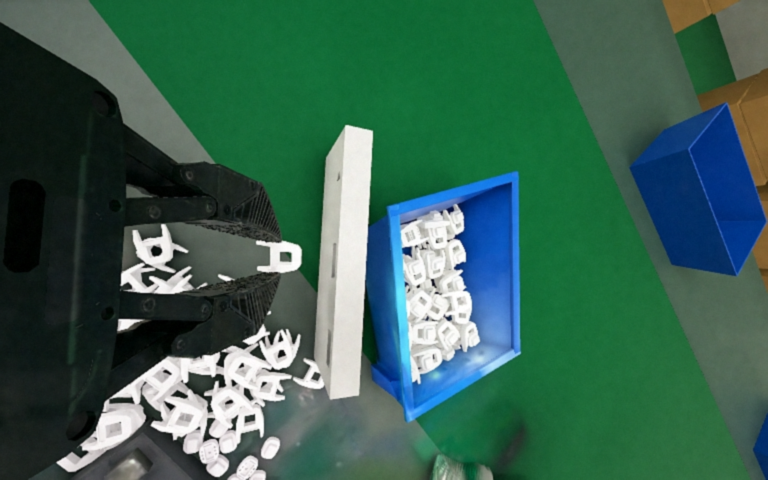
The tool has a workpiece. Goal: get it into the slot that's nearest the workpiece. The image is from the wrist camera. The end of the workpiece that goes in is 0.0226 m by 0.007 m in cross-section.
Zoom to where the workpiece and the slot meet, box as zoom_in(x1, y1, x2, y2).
zoom_in(240, 190, 380, 330)
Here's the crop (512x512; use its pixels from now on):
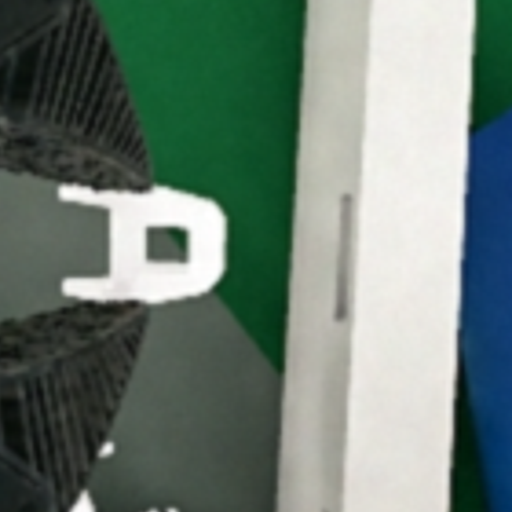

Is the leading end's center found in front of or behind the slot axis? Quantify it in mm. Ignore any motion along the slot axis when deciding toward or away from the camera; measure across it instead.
Unclear from this view: somewhere between 16 mm in front and 1 mm behind. A closer look or another angle would help.

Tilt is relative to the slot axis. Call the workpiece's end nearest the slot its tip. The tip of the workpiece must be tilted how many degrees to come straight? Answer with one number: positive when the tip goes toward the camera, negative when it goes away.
-13.2°

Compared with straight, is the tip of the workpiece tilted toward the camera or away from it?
The tip is tilted 13.2° toward the camera.

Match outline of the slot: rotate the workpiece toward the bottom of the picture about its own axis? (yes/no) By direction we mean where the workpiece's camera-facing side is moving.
no

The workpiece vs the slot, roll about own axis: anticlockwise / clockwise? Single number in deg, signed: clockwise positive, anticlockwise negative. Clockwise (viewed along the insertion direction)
15.6

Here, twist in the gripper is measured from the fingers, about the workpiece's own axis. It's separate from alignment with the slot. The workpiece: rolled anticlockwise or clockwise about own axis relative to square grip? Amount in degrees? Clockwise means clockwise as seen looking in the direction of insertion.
16.8° clockwise

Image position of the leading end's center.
[222, 246]

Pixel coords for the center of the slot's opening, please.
[343, 259]

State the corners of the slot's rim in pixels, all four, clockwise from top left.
[341, 195], [353, 195], [345, 326], [334, 320]

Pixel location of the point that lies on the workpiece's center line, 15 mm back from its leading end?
[142, 244]

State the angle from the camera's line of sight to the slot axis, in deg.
78.2

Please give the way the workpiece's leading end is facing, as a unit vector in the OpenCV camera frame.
[0.99, 0.05, 0.15]

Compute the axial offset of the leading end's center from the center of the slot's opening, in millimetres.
26

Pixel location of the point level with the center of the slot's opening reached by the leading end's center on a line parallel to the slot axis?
[354, 252]

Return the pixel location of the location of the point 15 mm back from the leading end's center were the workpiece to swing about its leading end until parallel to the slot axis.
[140, 243]

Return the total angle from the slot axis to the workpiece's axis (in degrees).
13.2
